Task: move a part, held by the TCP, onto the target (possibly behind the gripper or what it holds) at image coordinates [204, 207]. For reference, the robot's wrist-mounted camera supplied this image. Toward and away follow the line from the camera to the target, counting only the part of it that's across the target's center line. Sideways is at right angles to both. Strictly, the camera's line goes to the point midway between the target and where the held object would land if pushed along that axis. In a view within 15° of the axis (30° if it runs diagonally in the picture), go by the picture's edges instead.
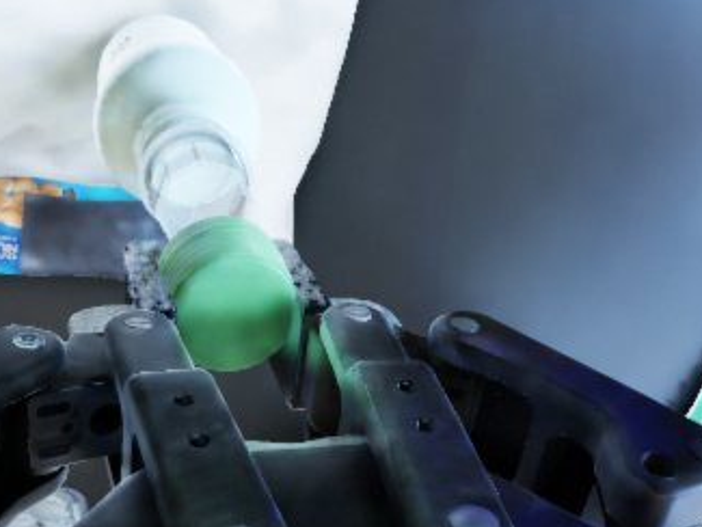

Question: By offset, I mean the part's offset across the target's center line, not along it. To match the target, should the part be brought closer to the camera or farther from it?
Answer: Closer
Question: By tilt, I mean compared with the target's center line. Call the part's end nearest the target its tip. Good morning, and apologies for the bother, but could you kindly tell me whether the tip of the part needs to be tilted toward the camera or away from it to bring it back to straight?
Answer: Away
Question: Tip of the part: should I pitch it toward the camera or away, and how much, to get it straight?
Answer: Away, 2.8°
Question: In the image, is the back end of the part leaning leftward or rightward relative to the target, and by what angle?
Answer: Rightward, 2.3°
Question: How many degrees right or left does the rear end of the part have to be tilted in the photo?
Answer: 2.3° left.
